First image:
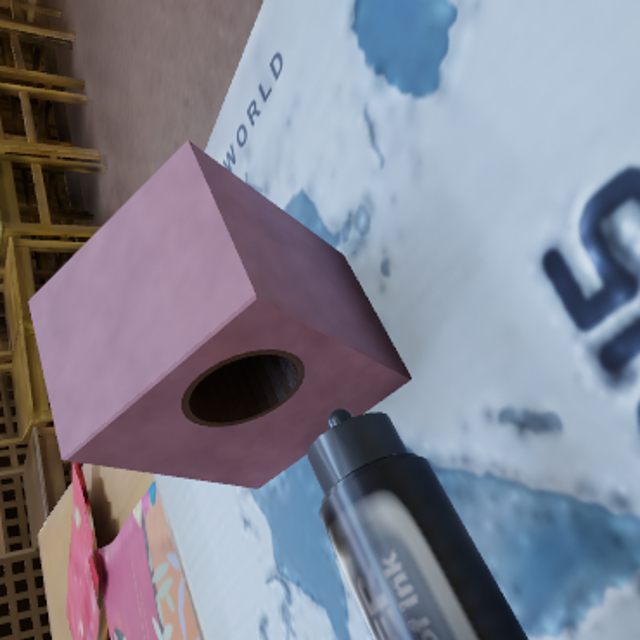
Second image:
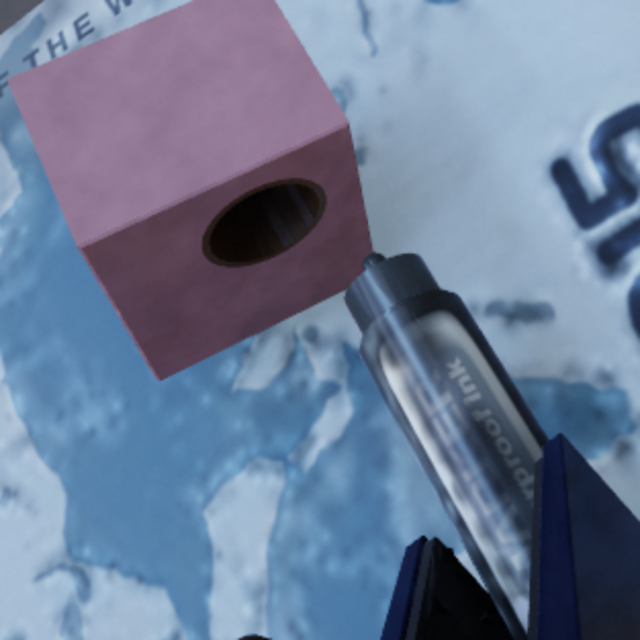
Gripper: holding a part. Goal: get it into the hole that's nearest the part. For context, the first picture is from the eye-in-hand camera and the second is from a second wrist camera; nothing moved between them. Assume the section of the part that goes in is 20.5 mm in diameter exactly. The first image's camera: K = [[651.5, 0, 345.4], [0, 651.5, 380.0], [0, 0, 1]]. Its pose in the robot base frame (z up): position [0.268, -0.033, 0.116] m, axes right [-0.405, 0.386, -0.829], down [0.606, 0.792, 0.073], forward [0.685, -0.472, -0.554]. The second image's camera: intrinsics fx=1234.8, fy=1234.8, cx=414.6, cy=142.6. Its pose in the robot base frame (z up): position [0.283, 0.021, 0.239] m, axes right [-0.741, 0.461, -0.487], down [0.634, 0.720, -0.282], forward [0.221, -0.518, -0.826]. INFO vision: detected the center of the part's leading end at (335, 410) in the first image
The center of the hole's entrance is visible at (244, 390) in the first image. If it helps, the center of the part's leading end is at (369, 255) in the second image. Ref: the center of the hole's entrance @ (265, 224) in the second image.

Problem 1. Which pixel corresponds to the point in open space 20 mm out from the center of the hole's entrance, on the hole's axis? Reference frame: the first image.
(280, 480)

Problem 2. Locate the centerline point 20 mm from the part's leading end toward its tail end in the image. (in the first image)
(385, 509)

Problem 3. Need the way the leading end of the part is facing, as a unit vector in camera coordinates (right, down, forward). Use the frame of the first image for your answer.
[-0.42, -0.79, 0.44]

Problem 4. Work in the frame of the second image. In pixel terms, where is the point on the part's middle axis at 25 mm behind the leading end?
(435, 369)

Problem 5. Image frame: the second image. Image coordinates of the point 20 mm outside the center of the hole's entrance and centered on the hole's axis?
(311, 310)

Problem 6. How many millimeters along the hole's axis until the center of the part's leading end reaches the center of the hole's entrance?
13.7 mm

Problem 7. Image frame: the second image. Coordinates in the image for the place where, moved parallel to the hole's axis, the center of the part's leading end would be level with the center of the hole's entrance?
(336, 199)

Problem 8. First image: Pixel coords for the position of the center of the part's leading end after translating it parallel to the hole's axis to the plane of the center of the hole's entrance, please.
(307, 351)

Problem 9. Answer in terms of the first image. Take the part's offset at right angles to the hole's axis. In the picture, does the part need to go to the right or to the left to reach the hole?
It needs to go to the left.

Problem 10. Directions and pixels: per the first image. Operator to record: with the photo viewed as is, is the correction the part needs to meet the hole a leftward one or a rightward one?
Leftward

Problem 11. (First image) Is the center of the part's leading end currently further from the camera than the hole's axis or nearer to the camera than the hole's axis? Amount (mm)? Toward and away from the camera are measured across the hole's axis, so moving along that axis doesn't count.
Nearer, 4.2 mm

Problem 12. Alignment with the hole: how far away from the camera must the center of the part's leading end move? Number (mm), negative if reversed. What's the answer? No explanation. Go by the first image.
4.2

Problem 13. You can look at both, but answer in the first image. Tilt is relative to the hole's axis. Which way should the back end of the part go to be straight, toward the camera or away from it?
Toward the camera, by 2°.

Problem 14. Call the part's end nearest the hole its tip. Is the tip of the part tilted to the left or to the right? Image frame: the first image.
The tip is tilted to the left.

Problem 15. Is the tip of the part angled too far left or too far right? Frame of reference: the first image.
Too far left

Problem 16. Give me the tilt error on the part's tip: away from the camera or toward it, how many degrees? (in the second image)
Toward the camera, 2°

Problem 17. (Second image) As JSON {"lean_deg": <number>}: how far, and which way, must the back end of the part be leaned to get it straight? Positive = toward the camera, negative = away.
{"lean_deg": 2}
